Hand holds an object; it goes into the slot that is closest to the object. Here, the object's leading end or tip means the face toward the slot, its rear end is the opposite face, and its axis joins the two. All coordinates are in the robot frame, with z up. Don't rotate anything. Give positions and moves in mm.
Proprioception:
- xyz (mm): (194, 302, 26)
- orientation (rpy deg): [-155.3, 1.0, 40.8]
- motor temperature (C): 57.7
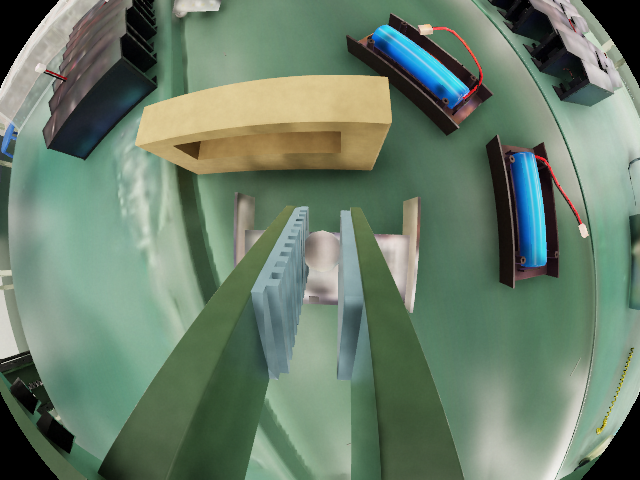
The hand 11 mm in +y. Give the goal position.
(194, 313, 26)
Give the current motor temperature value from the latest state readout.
57.7 C
